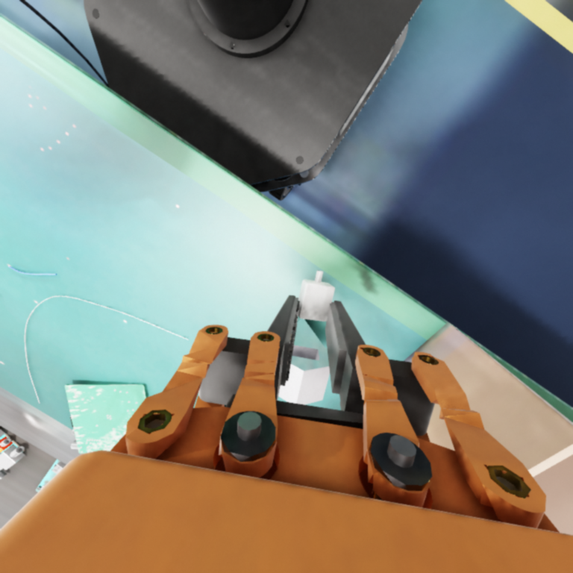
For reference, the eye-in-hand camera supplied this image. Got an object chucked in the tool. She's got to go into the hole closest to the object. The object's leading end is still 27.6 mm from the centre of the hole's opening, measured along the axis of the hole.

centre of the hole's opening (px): (303, 352)
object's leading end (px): (310, 317)
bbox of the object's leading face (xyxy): [295, 312, 327, 322]
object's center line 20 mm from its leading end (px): (317, 287)
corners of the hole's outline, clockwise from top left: (288, 343), (318, 349), (319, 360), (287, 354)
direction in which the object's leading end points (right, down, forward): [-0.20, 0.96, 0.22]
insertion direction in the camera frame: [-0.17, 0.94, 0.30]
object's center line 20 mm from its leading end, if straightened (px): (317, 288)
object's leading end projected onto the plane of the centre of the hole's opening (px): (302, 354)
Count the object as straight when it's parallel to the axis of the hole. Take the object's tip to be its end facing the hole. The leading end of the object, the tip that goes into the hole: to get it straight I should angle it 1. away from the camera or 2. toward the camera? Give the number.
1
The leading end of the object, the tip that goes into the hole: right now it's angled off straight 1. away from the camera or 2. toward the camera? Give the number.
2
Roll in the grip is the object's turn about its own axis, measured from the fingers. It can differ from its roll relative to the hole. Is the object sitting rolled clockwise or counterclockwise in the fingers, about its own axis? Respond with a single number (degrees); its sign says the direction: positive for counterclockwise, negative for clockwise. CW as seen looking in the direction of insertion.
16.4
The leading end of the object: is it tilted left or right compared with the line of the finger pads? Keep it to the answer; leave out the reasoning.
left
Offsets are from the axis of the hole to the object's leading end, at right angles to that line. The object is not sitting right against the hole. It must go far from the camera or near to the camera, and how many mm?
Far from the camera, by 3 mm.
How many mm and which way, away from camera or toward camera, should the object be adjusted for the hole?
3 mm away from the camera.
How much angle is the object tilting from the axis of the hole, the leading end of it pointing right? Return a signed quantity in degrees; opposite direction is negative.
-0.6
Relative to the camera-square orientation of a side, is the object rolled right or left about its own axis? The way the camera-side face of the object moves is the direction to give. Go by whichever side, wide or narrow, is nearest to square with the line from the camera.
right
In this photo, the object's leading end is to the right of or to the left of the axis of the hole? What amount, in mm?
0 mm
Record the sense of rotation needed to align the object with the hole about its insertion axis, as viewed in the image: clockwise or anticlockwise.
clockwise
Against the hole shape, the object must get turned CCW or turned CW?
CW
